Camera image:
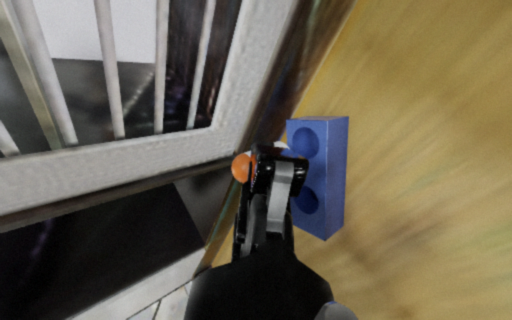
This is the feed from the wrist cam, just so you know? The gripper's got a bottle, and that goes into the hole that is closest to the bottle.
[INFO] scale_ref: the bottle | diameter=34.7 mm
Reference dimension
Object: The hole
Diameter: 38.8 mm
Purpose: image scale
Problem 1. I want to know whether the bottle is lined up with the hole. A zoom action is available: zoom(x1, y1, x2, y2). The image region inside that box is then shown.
zoom(200, 90, 330, 220)
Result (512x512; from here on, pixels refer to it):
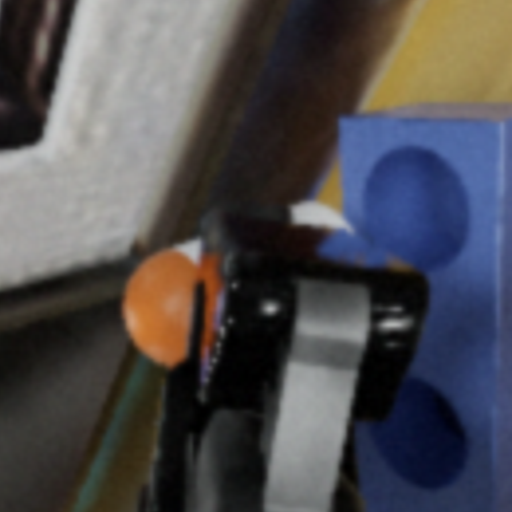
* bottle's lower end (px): [321, 263]
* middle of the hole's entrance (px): [413, 211]
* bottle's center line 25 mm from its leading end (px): [250, 286]
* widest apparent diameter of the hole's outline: 130 px
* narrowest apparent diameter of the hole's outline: 105 px
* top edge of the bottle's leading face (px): [302, 203]
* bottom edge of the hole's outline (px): [432, 273]
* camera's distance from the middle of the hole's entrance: 25.3 cm
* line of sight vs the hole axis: 38°
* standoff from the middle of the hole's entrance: 0.039 m
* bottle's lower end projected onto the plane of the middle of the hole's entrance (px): [408, 235]

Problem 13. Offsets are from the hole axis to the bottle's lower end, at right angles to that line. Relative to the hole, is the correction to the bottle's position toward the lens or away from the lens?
Toward the lens

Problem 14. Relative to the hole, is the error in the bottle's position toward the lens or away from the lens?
Away from the lens

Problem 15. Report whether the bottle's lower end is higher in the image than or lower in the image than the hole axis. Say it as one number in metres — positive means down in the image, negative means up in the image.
0.007

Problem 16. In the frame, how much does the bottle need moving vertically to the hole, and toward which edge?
7 mm, toward the top edge

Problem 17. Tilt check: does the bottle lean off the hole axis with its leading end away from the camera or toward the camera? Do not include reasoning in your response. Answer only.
toward

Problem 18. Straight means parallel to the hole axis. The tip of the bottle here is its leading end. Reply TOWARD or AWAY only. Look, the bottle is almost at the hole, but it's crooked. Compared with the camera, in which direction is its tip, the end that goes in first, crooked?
TOWARD
